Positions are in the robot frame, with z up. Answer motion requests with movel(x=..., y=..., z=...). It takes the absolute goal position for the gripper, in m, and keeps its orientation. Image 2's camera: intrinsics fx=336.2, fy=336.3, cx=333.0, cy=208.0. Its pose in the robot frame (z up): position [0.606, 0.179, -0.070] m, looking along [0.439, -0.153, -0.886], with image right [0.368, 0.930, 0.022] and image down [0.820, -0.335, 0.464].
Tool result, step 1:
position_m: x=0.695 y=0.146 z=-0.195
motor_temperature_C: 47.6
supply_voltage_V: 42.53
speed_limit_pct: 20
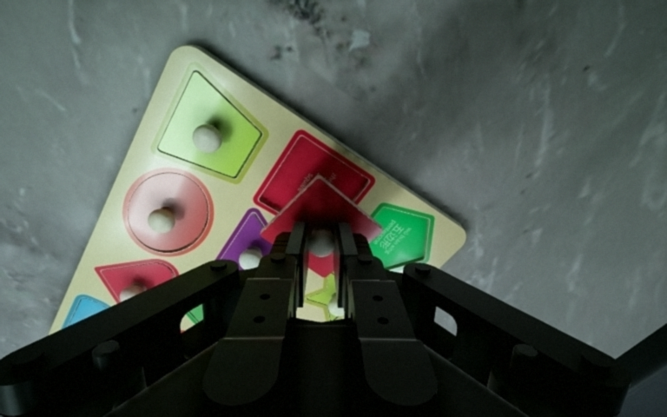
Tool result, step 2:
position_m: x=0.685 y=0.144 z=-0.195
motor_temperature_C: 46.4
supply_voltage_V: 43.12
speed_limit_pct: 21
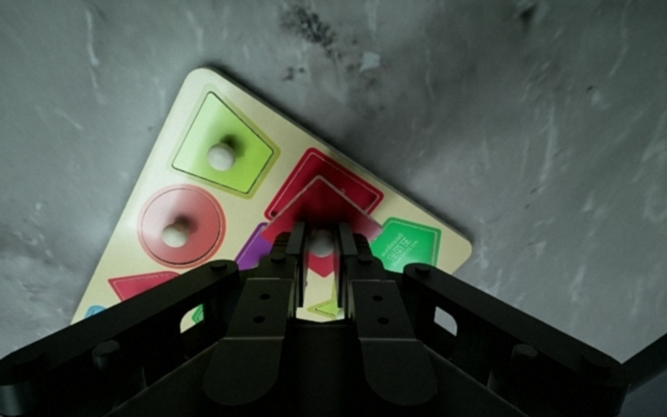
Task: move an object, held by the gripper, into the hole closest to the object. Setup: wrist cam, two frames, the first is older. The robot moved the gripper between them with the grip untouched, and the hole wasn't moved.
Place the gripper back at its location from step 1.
movel(x=0.695, y=0.146, z=-0.195)

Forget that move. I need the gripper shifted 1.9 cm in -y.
movel(x=0.685, y=0.125, z=-0.195)

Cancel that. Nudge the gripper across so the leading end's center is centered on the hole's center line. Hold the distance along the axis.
movel(x=0.685, y=0.145, z=-0.195)
